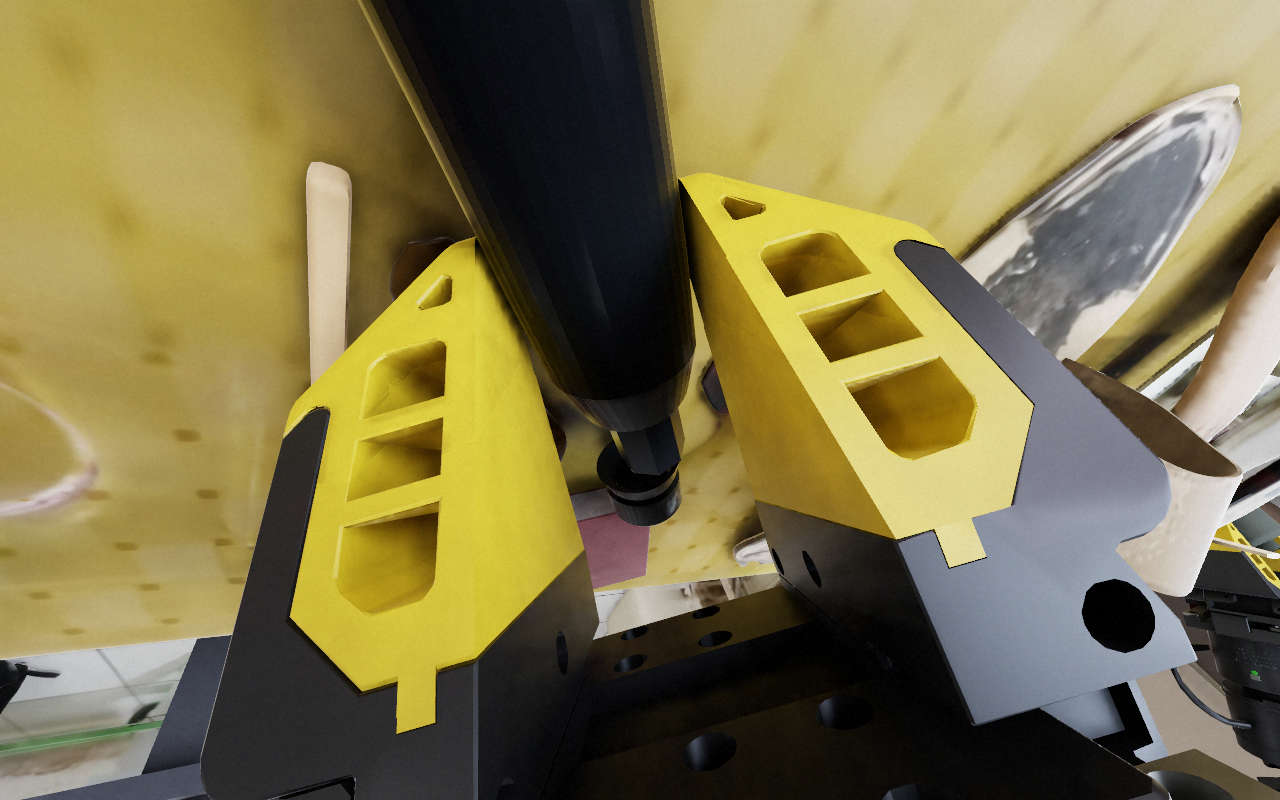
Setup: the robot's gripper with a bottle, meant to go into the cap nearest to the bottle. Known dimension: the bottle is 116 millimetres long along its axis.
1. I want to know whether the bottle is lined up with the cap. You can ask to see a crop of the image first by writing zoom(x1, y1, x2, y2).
zoom(510, 260, 860, 610)
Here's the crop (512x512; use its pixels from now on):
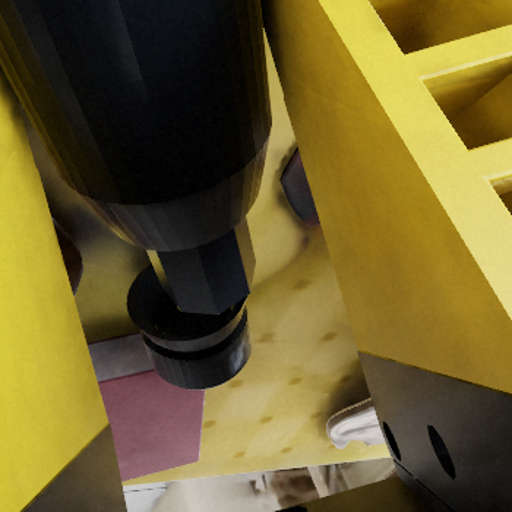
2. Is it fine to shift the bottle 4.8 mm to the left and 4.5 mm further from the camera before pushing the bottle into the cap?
No. Swing the bottle's back end 4° to the right, pivoting on its leading end. Then make that move, and slide it straight in.
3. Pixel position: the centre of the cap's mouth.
(188, 292)
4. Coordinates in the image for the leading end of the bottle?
(209, 275)
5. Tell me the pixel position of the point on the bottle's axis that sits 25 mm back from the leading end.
(182, 186)
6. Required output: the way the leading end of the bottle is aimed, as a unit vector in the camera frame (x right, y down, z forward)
[0.20, 0.67, 0.72]
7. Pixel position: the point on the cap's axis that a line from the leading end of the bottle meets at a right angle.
(181, 262)
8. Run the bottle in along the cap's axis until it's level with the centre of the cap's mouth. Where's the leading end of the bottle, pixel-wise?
(214, 304)
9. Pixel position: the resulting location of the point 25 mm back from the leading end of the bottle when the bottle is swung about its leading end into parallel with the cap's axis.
(192, 183)
